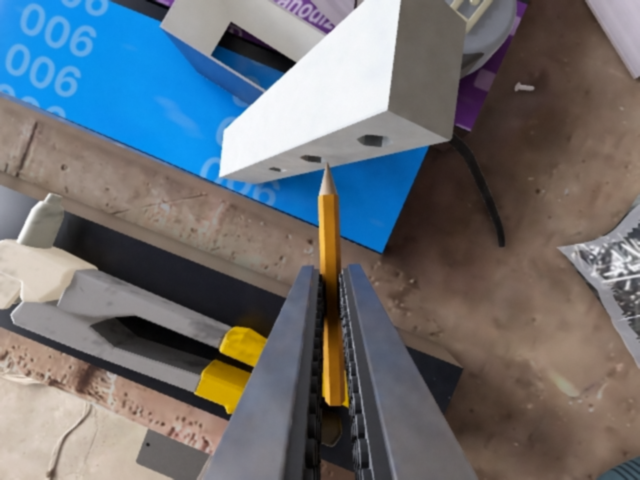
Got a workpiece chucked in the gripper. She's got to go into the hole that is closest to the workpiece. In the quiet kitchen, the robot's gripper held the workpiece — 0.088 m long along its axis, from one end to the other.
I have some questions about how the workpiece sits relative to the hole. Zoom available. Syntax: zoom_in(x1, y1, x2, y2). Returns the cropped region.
zoom_in(270, 130, 390, 250)
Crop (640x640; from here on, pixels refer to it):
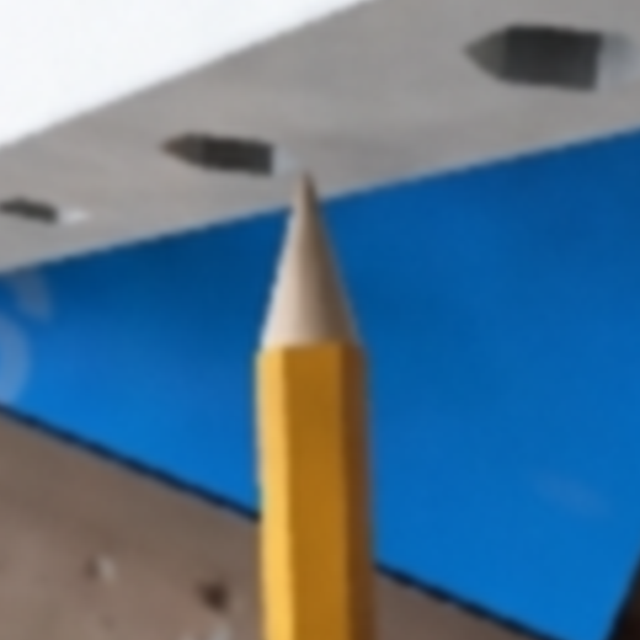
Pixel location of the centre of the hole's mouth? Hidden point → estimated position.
[231, 155]
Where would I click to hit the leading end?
[305, 174]
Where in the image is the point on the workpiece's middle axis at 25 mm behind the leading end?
[317, 540]
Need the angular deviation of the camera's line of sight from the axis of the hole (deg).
76°
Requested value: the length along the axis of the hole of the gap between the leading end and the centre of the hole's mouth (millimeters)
1.5 mm
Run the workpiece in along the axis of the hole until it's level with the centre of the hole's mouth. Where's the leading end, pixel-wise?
[308, 151]
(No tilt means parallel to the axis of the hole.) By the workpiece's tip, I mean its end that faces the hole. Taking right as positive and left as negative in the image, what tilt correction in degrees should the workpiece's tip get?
8°
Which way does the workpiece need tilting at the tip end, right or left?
Right
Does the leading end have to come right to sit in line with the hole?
no
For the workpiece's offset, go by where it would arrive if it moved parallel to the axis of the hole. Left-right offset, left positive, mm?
-5.3 mm
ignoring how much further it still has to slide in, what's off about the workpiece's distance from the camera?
it's too close
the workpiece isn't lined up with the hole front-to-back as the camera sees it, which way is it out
forward, toward the camera
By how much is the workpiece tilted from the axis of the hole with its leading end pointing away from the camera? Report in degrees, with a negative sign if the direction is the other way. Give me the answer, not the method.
+1
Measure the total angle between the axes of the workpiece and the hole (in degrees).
9°
